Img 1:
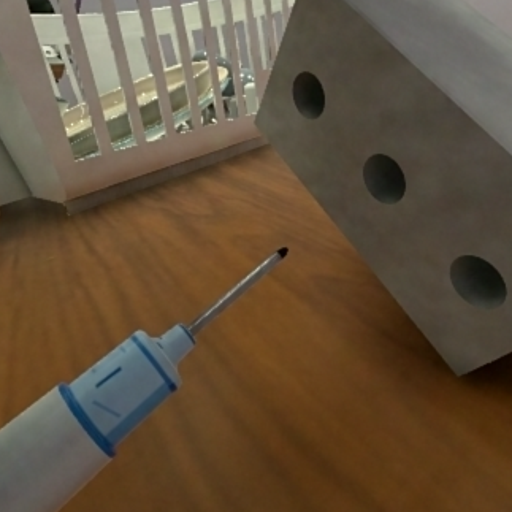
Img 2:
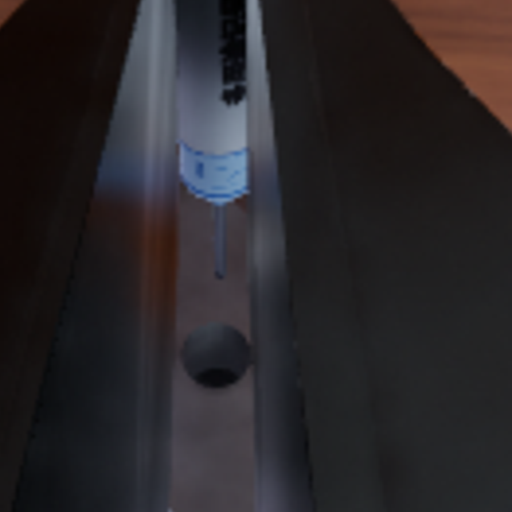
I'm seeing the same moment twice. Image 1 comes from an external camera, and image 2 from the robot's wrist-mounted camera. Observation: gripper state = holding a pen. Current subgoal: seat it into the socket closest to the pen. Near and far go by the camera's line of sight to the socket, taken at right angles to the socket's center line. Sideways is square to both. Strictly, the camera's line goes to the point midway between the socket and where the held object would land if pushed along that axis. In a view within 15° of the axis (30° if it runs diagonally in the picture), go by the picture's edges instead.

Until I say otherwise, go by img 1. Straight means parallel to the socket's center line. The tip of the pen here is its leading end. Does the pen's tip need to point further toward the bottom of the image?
Yes
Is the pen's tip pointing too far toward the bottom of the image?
No
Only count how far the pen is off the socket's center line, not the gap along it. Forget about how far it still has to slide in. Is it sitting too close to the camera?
No
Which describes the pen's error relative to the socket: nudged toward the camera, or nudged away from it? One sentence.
It's nudged away from the camera.
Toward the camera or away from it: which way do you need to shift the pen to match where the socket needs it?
Toward
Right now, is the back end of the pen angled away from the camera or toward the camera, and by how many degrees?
Away from the camera, 6 degrees
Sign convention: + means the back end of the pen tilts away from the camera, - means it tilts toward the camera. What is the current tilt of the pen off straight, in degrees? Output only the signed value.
+6
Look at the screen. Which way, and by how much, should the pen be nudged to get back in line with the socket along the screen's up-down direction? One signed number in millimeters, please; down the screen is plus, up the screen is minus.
-3.0 mm
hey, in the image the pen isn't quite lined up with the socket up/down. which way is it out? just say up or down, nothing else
down
